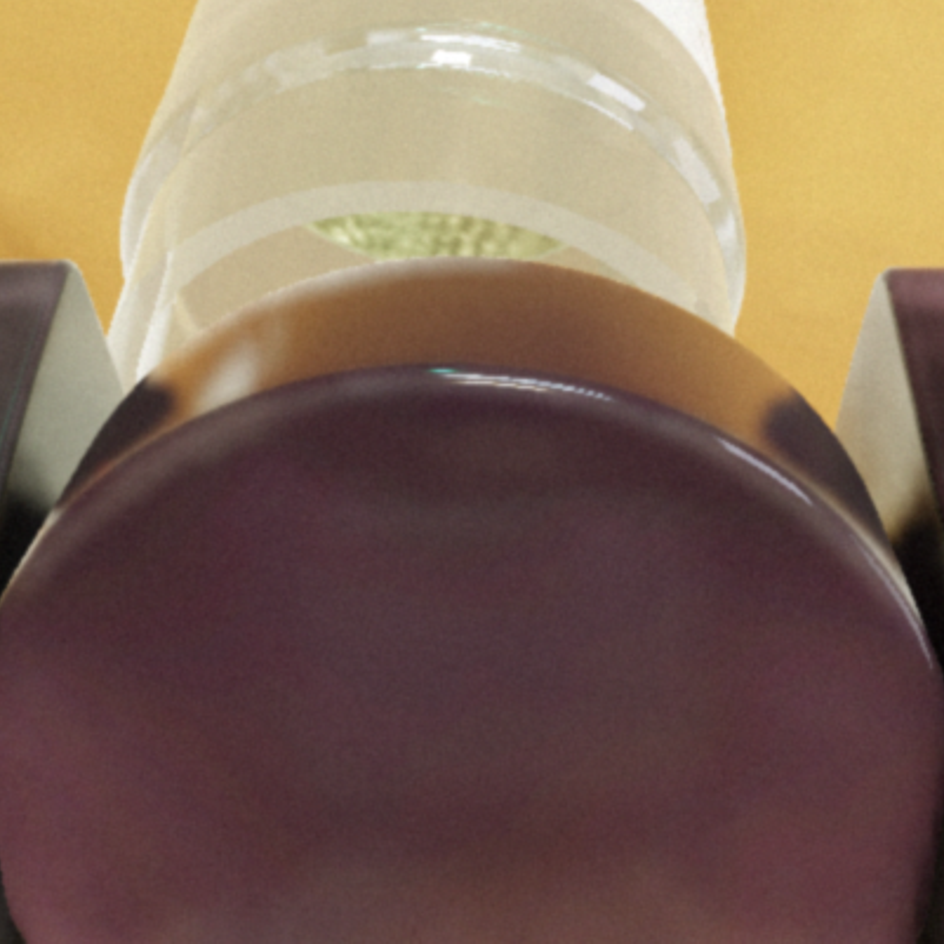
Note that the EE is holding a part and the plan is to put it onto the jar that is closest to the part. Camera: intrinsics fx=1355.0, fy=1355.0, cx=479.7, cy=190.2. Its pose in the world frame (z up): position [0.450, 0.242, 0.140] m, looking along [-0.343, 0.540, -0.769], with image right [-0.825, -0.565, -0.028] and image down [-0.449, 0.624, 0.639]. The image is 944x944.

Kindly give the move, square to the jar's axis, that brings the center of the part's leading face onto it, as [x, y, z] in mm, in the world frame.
[2.9, 1.6, 0.0]
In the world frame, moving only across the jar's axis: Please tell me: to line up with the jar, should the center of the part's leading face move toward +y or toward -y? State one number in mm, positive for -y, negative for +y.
-1.6
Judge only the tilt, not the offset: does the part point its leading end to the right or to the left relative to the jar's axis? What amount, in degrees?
Right, 2 degrees
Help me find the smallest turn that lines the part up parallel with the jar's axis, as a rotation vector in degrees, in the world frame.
[-16, -12, 0]
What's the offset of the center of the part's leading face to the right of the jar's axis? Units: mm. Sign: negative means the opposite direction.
3.3
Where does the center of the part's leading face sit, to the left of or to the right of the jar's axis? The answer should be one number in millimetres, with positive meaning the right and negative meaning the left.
3.3
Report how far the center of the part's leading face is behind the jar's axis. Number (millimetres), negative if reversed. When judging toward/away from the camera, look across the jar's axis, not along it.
0.2
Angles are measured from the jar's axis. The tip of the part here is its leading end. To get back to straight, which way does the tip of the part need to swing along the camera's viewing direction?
Toward the camera
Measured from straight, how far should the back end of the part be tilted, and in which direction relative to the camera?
20°, away from the camera
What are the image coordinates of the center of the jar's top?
x=421, y=426
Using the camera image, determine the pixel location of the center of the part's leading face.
x=468, y=643
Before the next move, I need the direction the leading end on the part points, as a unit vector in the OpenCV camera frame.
[0.04, -0.33, 0.94]
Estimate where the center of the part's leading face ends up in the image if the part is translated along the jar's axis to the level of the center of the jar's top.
x=476, y=432
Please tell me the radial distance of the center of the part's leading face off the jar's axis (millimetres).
3.3 mm
